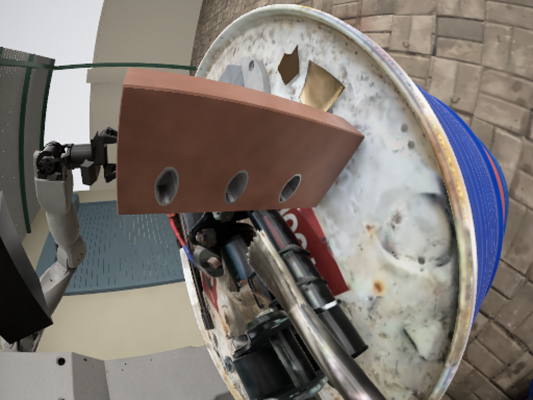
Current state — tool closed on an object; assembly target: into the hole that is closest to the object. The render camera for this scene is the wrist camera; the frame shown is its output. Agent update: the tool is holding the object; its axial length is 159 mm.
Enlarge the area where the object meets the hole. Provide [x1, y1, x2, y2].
[160, 110, 450, 400]
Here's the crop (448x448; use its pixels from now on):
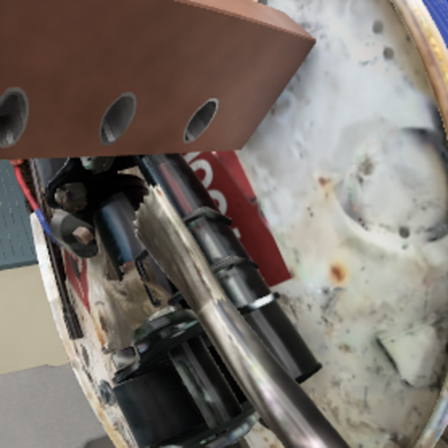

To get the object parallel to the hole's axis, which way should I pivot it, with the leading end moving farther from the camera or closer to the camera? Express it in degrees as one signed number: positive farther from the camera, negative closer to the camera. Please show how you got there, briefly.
If it were straight, the object would be seen about 63° from end-on
It's seen about 52° from end-on
Its back end leans 63 - 52 = 11° closer to the camera, so its leading end points farther from the camera
Final answer: -11

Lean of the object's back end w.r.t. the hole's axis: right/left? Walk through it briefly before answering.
Leading end at (146, 209)
50 mm back along its center line: (267, 387)
If it were straight, that would be at (243, 400)
The difference has a component of 26.6 px right
At about 5.29 px/mm, that's 26.6 / 5.29 = 5.0 mm
Its back end leans asin(5.0 / 50) = 6° that way, so its leading end points left
Final answer: Right

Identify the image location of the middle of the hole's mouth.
(116, 120)

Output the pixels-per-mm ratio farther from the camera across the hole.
2.3

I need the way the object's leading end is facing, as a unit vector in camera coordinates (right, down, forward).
[-0.45, -0.53, 0.71]

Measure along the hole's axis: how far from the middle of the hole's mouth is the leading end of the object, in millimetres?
30.2 mm

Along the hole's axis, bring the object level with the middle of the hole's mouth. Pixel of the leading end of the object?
(106, 124)
